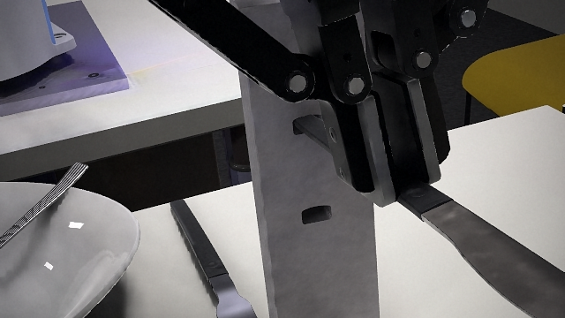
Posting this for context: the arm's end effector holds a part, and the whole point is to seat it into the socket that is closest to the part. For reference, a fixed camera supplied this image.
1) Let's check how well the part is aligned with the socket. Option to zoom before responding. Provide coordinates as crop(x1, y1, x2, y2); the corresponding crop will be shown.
crop(250, 60, 350, 160)
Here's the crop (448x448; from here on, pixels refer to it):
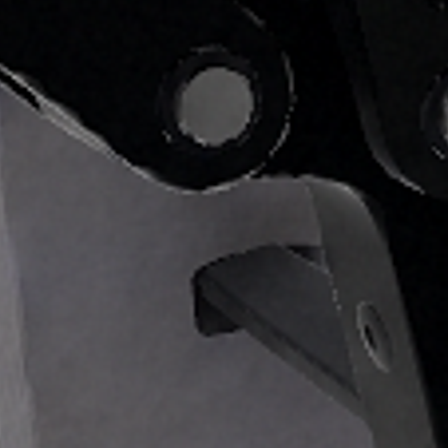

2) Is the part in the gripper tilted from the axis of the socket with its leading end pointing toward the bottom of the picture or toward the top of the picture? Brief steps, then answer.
Leading end at [237, 267]
10 mm back along its center line: [277, 294]
If it were straight, that would be at [263, 306]
The difference has a component of 10.6 px toward the top of the picture
At about 9.93 px/mm, that's 10.6 / 9.93 = 1.1 mm
Its tail end leans asin(1.1 / 10) = 6° that way, so its leading end points toward the bottom of the picture
Final answer: Down

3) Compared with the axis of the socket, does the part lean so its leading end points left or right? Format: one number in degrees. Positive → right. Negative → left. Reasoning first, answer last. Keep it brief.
Leading end at [237, 267]
10 mm back along its center line: [277, 294]
If it were straight, that would be at [263, 306]
The difference has a component of 13.5 px right
At about 10.43 px/mm, that's 13.5 / 10.43 = 1.3 mm
Its tail end leans asin(1.3 / 10) = 7° that way, so its leading end points left
Final answer: -7

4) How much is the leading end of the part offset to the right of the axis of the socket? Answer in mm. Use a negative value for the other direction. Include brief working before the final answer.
Leading end at [237, 267], socket at [263, 286]
Gap along the axis ≈ 2.3 mm
Pushed straight in, it lands at [231, 258]
Its miss has a component of 32.5 px left
Scale that way ≈ 10.08 px/mm
Offset = 32.5 / 10.08 = 3.2 mm
Final answer: -3.2

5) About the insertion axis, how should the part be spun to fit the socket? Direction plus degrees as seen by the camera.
CW 9°

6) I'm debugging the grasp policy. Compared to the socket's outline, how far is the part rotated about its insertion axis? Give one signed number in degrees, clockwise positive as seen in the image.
-9°

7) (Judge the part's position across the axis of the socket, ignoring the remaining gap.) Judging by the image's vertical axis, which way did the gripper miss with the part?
Up

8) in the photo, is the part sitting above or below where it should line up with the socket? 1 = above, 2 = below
1

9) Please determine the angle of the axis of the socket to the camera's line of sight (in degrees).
27

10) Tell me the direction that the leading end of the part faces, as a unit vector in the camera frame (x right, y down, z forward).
[-0.35, -0.29, 0.89]

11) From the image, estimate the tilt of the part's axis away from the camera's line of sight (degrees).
26
